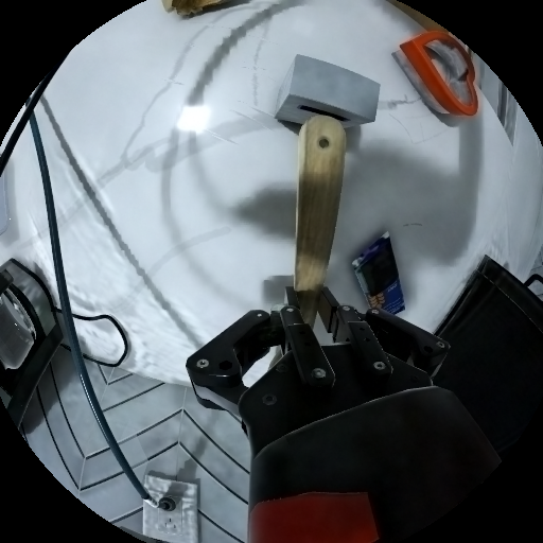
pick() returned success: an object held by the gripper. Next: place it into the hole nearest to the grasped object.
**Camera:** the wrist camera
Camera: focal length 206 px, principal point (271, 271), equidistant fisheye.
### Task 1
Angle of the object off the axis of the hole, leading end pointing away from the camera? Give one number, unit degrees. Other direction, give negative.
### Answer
-2.8
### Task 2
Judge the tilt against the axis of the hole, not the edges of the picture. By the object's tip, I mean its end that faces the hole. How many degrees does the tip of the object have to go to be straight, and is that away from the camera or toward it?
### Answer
2.8°, away from the camera
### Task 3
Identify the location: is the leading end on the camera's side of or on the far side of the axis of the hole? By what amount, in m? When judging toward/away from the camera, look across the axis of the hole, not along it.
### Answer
Hard to tell from this view: somewhere between 0.0050 m to the camera's side and 0.0060 m to the far side. A closer look or another angle would help.
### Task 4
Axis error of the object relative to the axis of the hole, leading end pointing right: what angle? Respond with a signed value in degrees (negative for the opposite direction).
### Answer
-7.7
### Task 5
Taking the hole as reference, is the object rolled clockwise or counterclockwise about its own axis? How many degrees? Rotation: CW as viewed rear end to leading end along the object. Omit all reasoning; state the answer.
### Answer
5.2° counterclockwise
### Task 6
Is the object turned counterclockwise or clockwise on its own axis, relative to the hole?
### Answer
counterclockwise
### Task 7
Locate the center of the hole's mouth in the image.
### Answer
(323, 113)
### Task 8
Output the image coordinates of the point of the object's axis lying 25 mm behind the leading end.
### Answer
(321, 153)
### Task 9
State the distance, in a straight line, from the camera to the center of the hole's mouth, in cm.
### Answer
14.0 cm
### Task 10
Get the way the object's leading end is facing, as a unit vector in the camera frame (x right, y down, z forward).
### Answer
[0.02, -0.85, -0.52]
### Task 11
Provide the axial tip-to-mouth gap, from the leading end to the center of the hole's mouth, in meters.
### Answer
0.0025
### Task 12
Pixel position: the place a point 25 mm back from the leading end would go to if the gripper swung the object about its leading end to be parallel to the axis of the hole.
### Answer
(316, 152)
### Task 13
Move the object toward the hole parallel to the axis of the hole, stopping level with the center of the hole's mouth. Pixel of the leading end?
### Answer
(324, 112)
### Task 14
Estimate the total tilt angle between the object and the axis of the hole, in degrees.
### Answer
8.2
